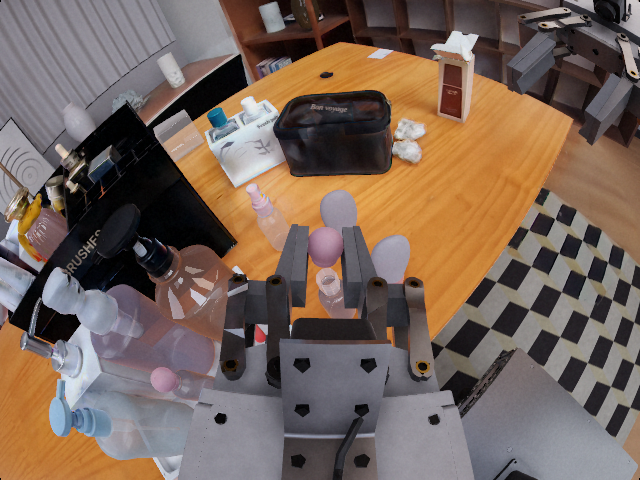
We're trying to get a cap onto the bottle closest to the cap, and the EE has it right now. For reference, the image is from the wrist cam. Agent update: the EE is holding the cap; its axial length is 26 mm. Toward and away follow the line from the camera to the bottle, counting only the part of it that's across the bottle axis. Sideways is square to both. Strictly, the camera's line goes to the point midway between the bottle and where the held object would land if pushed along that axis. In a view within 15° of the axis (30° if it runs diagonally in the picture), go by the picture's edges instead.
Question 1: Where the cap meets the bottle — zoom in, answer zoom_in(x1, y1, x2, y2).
zoom_in(290, 230, 390, 330)
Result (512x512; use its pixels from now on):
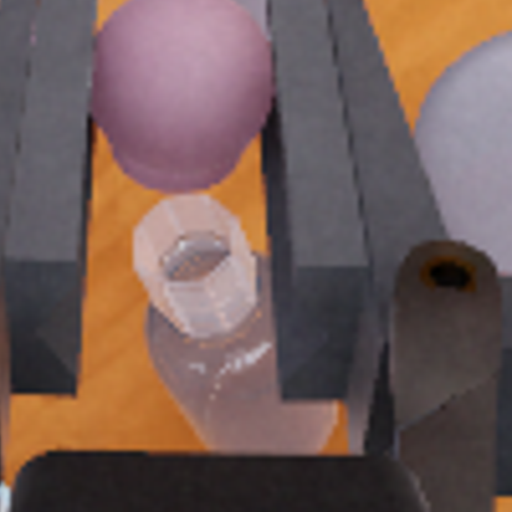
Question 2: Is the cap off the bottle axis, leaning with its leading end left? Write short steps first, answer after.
Leading end at (176, 139)
20 mm back along its center line: (182, 44)
If it were straight, that would be at (144, 64)
The difference has a component of 43.6 px right
At about 7.74 px/mm, that's 43.6 / 7.74 = 5.6 mm
Its top leans asin(5.6 / 20) = 16° that way, so its leading end points left
Final answer: yes
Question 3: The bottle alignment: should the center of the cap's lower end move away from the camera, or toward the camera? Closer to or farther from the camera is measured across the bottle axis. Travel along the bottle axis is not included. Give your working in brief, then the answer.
Leading end at (176, 139), bottle at (184, 240)
Gap along the axis ≈ 36.6 mm
Pushed straight on, it lands at (223, 247)
Its miss has a component of 23.3 px toward the camera
Scale that way ≈ 5.42 px/mm
Offset = 23.3 / 5.42 = 4.3 mm
Final answer: away
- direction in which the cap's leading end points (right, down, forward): [-0.03, 0.66, 0.75]
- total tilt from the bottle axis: 17°
